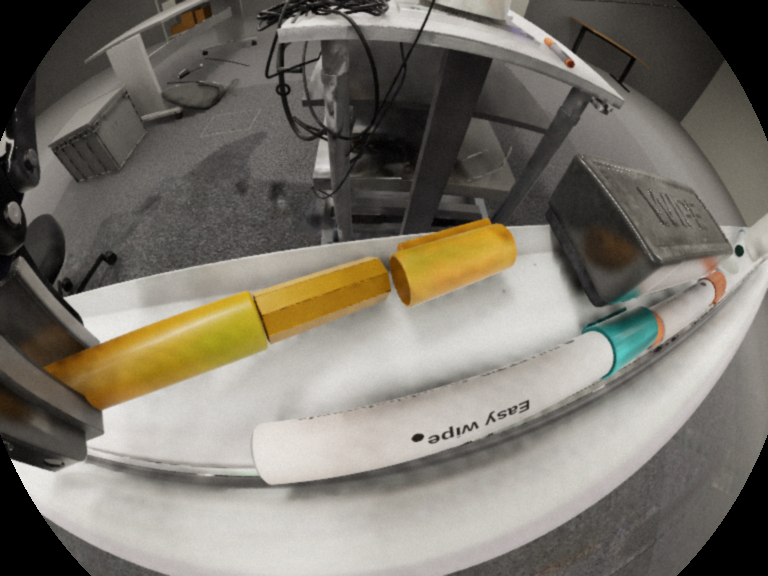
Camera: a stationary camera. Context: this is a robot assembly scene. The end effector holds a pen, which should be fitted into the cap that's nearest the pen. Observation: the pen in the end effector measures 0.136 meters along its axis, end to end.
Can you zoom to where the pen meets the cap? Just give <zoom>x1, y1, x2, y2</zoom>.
<zoom>220, 140, 480, 400</zoom>
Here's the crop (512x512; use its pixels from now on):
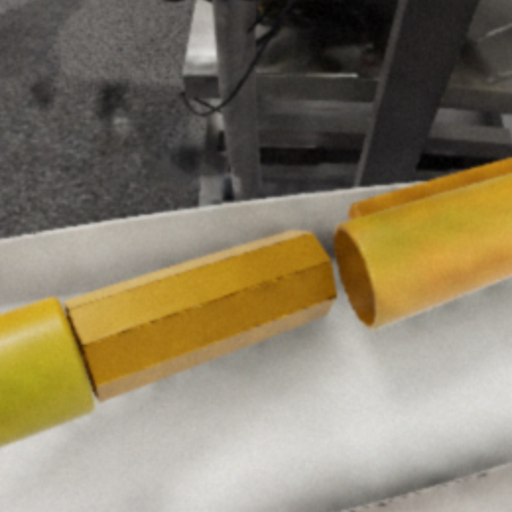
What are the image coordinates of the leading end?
(310, 272)
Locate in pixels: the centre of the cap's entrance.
(354, 278)
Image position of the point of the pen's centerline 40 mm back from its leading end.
(48, 363)
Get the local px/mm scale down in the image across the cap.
6.9
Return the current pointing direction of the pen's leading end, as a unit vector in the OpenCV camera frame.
[0.82, -0.30, 0.49]
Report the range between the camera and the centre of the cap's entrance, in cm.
8.1 cm
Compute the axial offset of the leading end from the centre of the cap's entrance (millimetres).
5.1 mm
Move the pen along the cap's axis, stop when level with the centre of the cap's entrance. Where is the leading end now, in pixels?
(341, 262)
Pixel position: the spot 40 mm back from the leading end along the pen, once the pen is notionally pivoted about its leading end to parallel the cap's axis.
(58, 355)
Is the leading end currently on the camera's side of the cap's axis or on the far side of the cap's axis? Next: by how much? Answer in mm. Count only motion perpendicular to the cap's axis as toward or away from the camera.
Far side, 4.1 mm
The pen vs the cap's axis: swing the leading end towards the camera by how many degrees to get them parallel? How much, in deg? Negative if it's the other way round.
18
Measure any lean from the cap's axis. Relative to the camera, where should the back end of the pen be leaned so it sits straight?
Away from the camera
